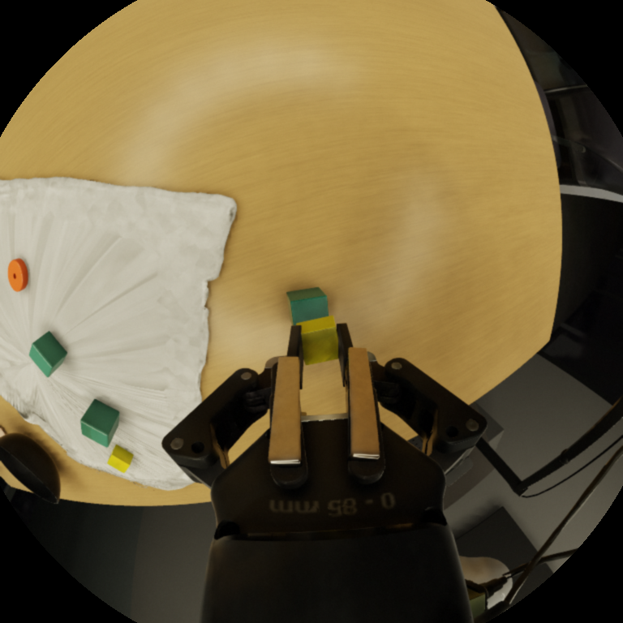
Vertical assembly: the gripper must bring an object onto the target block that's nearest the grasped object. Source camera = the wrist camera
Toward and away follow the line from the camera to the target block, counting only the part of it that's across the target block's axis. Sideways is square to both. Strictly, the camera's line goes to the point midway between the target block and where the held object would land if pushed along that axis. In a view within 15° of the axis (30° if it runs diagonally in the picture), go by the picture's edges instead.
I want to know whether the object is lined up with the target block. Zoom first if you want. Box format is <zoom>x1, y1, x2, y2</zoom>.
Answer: <zoom>260, 270, 360, 370</zoom>
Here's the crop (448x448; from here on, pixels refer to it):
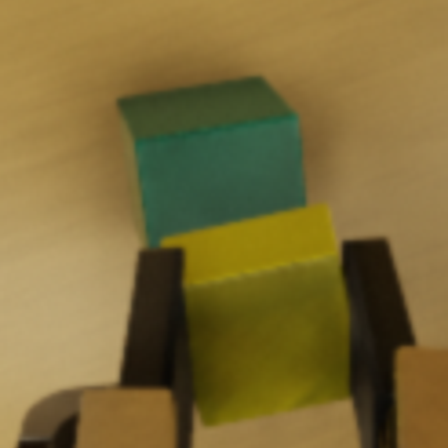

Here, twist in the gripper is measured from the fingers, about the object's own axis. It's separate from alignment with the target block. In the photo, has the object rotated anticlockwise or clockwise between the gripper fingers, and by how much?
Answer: It has rotated 9.4° anticlockwise between the fingers.

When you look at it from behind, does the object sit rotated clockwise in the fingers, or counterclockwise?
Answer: counterclockwise

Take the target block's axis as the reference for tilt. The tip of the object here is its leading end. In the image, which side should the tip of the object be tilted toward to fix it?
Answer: Left

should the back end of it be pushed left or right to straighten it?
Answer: right

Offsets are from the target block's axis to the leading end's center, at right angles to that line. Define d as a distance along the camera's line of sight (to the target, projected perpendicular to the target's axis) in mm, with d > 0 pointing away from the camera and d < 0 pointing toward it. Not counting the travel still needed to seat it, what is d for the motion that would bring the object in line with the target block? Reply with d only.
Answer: -4.0

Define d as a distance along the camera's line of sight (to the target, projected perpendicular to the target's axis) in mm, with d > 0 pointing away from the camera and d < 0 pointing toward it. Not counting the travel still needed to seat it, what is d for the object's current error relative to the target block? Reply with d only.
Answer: 4.0

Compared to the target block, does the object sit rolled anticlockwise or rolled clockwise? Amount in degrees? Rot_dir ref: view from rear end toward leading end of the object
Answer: anticlockwise, 8.5°

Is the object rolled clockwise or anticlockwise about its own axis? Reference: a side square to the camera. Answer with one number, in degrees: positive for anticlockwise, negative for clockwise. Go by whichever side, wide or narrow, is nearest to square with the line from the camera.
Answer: 8.0

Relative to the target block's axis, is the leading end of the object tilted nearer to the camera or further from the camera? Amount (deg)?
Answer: nearer, 1.7°
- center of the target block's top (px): [225, 200]
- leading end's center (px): [262, 289]
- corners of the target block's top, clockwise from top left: [133, 140], [300, 113], [311, 256], [153, 285]
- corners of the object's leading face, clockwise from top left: [160, 236], [327, 200], [357, 338], [202, 370]
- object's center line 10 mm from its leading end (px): [265, 326]
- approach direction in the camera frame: [-0.21, -0.35, 0.91]
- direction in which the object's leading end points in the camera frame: [-0.03, -0.47, 0.88]
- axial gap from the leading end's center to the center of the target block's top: 26.8 mm
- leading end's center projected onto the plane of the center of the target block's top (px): [226, 224]
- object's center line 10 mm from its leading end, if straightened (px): [278, 318]
